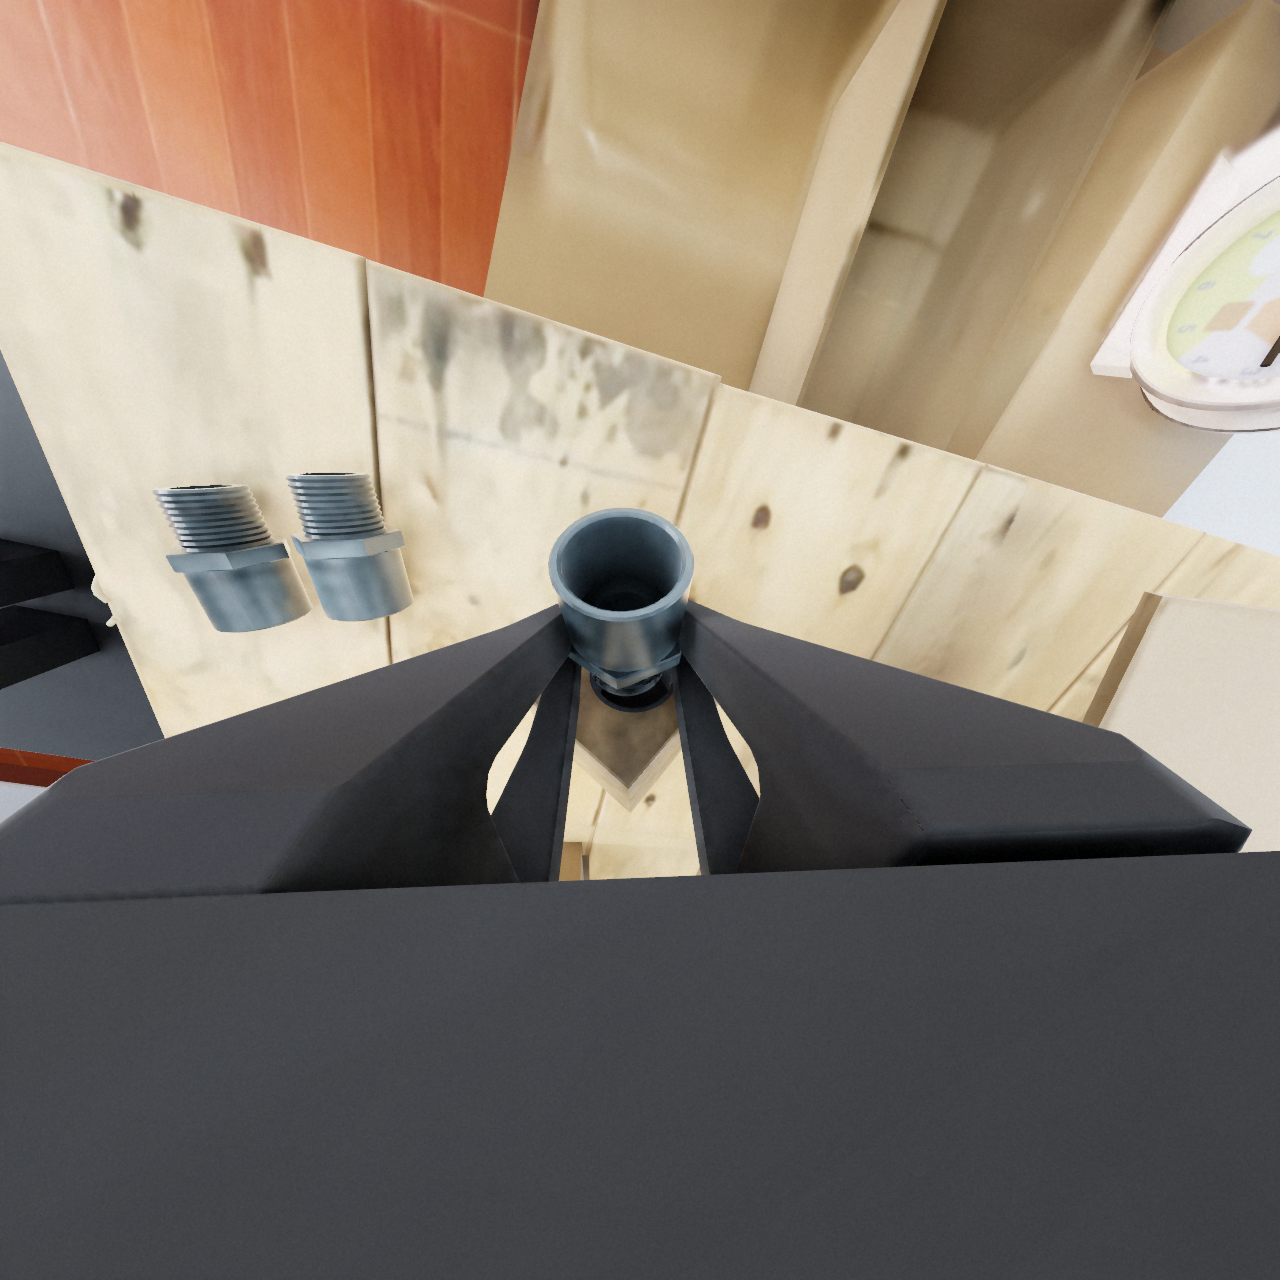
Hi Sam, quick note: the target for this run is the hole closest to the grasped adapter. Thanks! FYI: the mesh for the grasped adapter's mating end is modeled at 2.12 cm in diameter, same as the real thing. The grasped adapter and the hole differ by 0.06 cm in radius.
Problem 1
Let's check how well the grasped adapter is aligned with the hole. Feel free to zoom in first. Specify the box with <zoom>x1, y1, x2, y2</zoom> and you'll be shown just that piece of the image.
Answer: <zoom>470, 440, 790, 760</zoom>
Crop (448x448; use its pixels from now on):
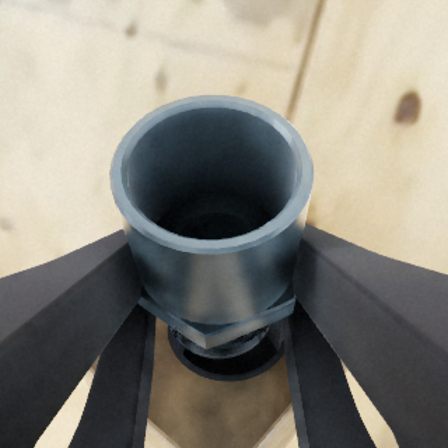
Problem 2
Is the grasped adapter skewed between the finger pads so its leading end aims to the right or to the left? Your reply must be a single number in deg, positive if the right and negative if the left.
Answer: 0.5
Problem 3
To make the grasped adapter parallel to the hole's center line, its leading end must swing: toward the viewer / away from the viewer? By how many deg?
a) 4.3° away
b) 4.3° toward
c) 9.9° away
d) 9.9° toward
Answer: d
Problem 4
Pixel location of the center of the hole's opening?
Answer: (229, 325)
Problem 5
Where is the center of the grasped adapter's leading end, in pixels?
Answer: (220, 310)
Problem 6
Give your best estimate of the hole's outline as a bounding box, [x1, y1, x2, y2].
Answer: [174, 282, 284, 375]
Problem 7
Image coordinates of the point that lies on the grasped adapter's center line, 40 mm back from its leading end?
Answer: (212, 176)
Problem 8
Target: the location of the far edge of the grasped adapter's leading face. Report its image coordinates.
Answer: (218, 264)
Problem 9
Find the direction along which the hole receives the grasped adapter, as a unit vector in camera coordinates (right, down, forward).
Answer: [0.00, 0.62, 0.78]
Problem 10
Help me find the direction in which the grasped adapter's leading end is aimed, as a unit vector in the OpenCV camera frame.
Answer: [-0.01, 0.48, 0.88]
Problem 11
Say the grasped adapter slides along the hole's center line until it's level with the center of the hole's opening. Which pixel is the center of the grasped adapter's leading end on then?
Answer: (220, 325)
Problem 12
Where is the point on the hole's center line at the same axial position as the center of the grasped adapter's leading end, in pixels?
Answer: (229, 310)
